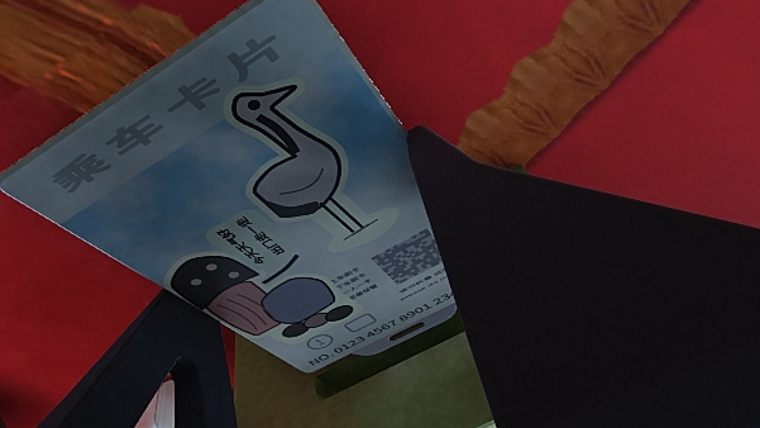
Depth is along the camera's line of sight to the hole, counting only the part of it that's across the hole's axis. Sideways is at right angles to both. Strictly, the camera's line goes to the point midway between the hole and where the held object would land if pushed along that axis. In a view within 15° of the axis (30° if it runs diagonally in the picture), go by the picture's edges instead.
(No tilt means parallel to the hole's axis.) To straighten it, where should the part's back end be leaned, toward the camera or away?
It should be leaned away from the camera.
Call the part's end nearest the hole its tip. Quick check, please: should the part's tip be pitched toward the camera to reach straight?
Yes
